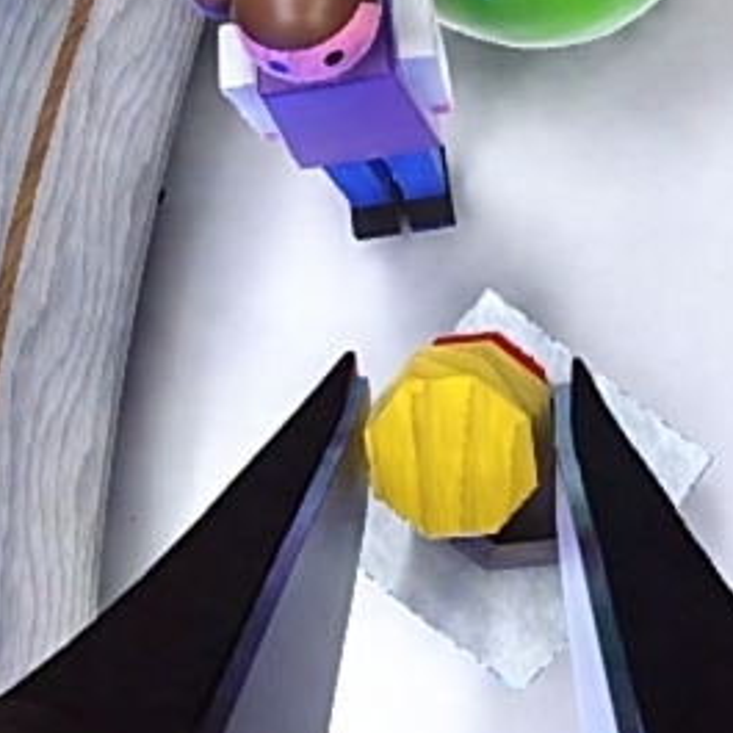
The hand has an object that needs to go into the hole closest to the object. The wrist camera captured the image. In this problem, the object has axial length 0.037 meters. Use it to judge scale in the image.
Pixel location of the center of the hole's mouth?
(515, 475)
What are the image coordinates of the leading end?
(477, 401)
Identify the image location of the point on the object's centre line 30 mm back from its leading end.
(457, 445)
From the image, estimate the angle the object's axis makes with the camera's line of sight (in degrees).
11°
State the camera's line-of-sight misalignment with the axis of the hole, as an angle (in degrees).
4°
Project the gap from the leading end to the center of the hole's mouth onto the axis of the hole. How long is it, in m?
Hard to tell when looking along the axis: roughly 0.0000 to 0.0120 m. A look from the side would settle it.
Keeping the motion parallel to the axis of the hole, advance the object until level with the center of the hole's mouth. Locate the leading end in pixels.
(480, 402)
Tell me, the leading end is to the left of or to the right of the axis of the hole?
left
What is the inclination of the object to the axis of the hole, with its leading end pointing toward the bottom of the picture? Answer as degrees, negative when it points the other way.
-12
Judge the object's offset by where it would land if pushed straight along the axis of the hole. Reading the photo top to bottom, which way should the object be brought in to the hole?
Toward the bottom
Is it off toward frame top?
Yes
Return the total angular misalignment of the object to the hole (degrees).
12°
